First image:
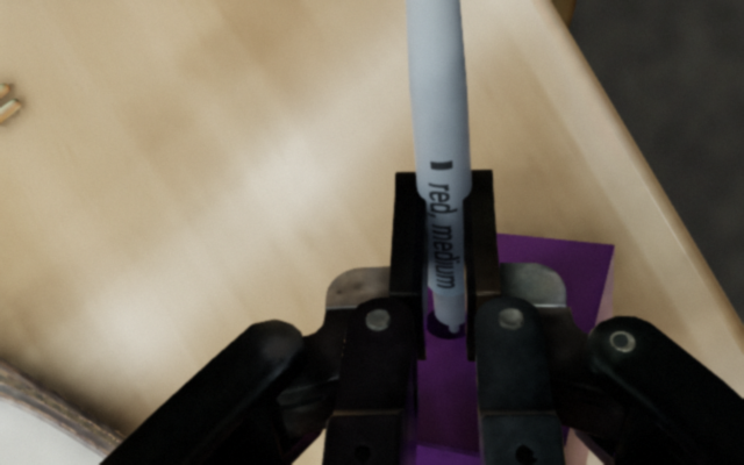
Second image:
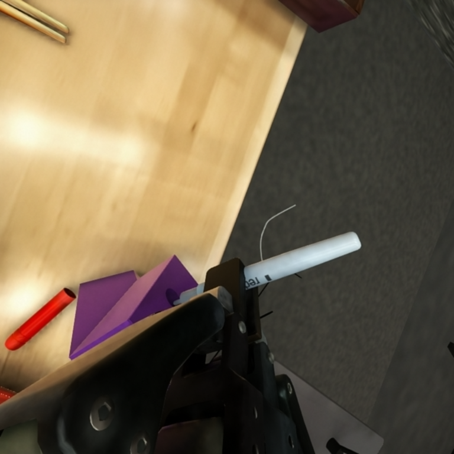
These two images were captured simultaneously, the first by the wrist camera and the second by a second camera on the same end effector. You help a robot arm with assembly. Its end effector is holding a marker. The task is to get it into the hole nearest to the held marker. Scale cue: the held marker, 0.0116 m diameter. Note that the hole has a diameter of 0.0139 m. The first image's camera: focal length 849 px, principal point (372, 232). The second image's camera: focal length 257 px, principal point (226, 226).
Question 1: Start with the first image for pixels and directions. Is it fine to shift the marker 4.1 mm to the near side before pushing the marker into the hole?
Not yet. That move goes the wrong way. Swing the marker's tail end 15° to the far side, pivoting on its leading end. Move the marker 4.1 mm to the far side. Then push it straight in.
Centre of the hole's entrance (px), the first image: (451, 321)
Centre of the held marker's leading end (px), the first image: (454, 330)
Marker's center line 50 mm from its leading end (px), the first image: (445, 197)
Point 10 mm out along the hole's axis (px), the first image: (448, 291)
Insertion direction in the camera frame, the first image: [0.13, 0.82, 0.56]
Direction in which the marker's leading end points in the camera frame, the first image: [0.11, 0.66, 0.75]
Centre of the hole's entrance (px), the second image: (173, 298)
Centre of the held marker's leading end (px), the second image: (173, 303)
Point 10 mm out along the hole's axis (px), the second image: (185, 290)
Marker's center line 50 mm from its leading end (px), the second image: (243, 279)
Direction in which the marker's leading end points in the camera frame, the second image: [-0.83, 0.38, 0.40]
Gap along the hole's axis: 0.2 mm
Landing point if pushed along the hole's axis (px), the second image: (173, 303)
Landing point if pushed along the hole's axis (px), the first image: (454, 331)
